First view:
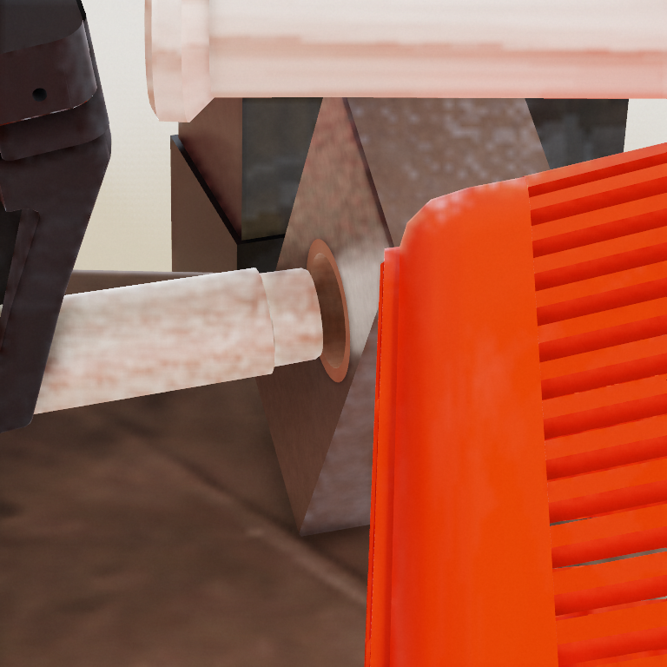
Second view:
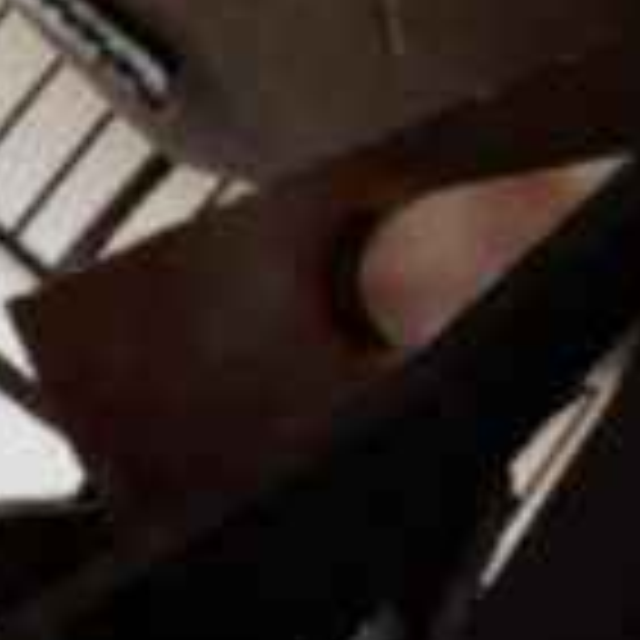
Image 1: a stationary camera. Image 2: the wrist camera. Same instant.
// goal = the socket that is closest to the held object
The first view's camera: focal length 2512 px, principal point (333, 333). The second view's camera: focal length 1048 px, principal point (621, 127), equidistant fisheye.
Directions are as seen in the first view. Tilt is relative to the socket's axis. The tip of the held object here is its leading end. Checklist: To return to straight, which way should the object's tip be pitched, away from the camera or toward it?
The tip should be pitched 5° away from the camera.
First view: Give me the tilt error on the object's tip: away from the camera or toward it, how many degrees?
Toward the camera, 5°
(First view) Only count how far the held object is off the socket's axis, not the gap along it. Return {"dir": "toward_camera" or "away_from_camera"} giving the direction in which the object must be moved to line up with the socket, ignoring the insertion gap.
{"dir": "toward_camera"}
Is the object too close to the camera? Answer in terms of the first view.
No.
